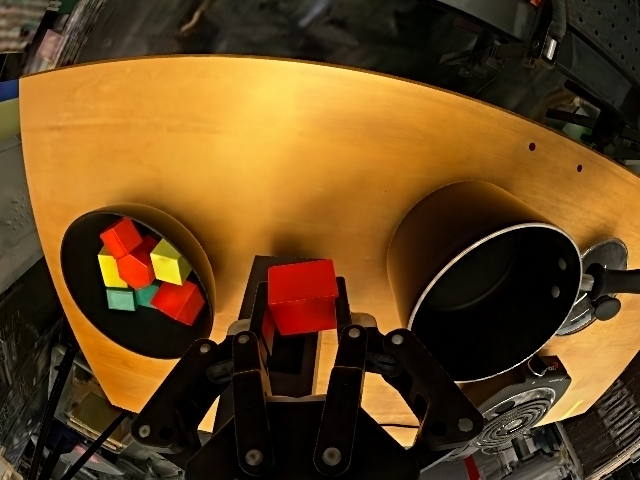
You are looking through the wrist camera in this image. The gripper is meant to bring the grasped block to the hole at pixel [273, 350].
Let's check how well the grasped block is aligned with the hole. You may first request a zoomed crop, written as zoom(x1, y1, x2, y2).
zoom(210, 240, 440, 470)
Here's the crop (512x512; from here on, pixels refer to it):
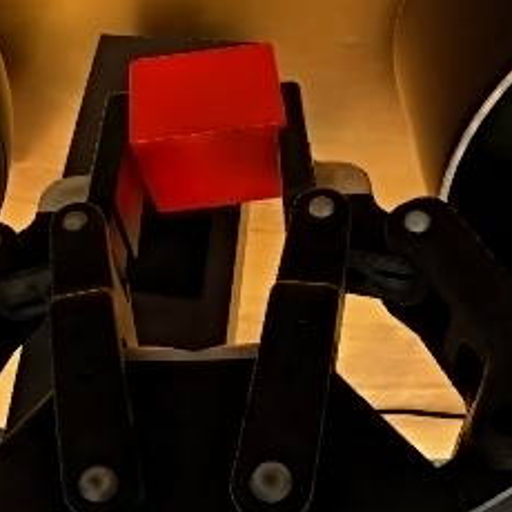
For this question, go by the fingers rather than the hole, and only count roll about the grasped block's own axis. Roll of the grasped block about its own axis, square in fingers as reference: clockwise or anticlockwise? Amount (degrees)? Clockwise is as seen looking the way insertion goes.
Anticlockwise, 4.2°
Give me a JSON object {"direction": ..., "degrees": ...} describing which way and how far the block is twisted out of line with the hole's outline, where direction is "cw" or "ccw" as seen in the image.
{"direction": "ccw", "degrees": 11.8}
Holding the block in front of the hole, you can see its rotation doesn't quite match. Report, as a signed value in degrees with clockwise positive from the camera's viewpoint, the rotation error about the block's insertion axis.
-11.8 degrees
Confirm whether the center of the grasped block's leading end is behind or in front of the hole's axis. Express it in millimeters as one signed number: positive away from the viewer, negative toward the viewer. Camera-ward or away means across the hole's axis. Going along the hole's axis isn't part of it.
+2.6
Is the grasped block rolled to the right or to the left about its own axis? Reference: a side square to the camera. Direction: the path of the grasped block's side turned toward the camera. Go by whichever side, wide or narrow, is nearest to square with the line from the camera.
Left
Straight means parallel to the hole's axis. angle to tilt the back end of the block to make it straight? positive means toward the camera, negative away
+5.0°
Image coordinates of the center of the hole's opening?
(140, 245)
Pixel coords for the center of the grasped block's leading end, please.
(220, 167)
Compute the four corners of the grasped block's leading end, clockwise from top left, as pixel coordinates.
(155, 137), (279, 121), (292, 197), (157, 214)
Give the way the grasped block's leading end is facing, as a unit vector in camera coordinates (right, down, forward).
[0.09, 0.71, 0.70]
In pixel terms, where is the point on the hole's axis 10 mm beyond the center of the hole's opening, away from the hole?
(135, 234)
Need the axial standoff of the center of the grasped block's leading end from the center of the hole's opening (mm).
30.8 mm
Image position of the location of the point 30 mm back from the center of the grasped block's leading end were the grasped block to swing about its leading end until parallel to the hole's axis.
(211, 110)
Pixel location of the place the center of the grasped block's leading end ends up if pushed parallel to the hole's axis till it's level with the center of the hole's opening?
(227, 210)
